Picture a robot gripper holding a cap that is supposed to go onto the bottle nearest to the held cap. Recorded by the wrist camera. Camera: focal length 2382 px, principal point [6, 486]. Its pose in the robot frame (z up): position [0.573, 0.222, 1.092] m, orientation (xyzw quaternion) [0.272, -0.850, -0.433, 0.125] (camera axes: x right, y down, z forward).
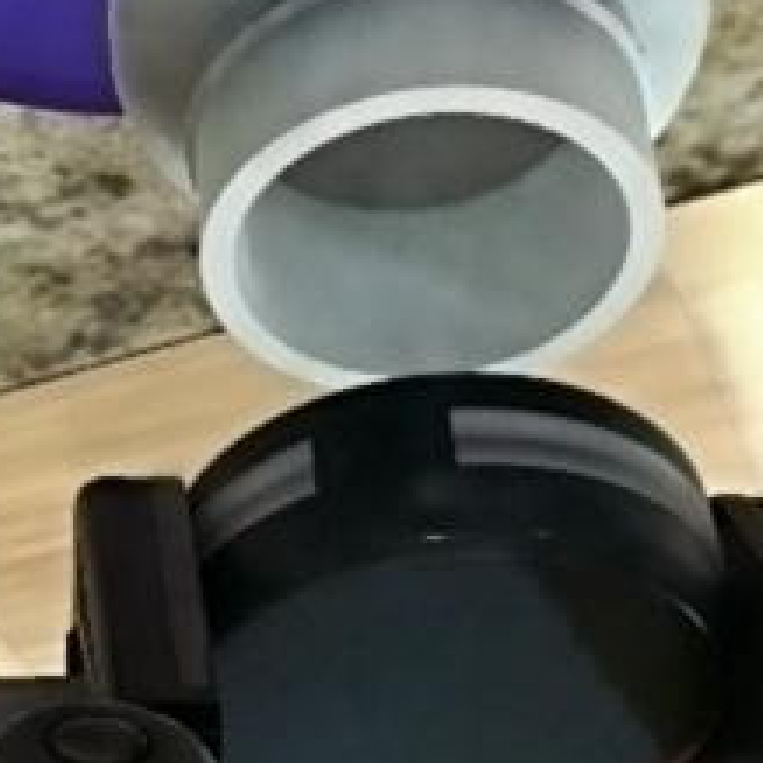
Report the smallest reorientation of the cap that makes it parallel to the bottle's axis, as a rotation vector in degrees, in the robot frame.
[-3, -1, 0]
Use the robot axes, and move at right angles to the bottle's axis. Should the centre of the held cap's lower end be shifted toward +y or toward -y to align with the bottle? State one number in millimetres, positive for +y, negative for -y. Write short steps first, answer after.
Move to the right ≈ 2.2 mm, along [-0.69, -0.73, 0.00]
Move further from the camera ≈ 0.5 mm, along [-0.73, 0.69, 0.00]
y: 2.2 × -0.73 + 0.5 × 0.69 = -1.3 mm
Answer: -1.3
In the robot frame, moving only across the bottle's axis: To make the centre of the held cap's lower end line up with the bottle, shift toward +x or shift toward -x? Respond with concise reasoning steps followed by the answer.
Move to the right ≈ 2.2 mm, along [-0.69, -0.73, 0.00]
Move further from the camera ≈ 0.5 mm, along [-0.73, 0.69, 0.00]
x: 2.2 × -0.69 + 0.5 × -0.73 = -1.9 mm
Answer: -x
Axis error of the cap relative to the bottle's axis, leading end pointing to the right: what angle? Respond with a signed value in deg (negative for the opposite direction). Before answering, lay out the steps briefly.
Leading end at [431, 548]
10 mm back along its center line: [446, 662]
If it were straight, that would be at [443, 666]
The difference has a component of 3.5 px to the right
At about 14.66 px/mm, that's 3.5 / 14.66 = 0.2 mm
Its back end leans asin(0.2 / 10) = 1° that way, so its leading end points to the left
Answer: -1
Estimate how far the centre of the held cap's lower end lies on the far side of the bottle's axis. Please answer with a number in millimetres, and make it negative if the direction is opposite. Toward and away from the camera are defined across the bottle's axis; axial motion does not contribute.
-0.5
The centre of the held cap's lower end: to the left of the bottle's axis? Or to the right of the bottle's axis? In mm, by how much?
left, 2.2 mm
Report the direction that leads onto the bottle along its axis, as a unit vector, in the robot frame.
[0.00, 0.00, -1.00]
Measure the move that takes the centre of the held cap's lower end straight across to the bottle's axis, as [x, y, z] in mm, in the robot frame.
[-1.9, -1.2, 0.0]
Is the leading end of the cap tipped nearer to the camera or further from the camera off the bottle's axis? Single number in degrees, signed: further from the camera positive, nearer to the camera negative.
+2
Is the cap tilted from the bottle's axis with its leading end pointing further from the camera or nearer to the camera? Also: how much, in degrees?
further, 2 degrees
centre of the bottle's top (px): [430, 253]
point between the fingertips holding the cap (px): [429, 601]
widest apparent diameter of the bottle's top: 470 px
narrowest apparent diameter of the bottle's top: 305 px
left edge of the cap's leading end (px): [164, 578]
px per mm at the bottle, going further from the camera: 8.4
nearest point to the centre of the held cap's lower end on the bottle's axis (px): [462, 548]
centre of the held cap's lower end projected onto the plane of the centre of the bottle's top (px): [402, 252]
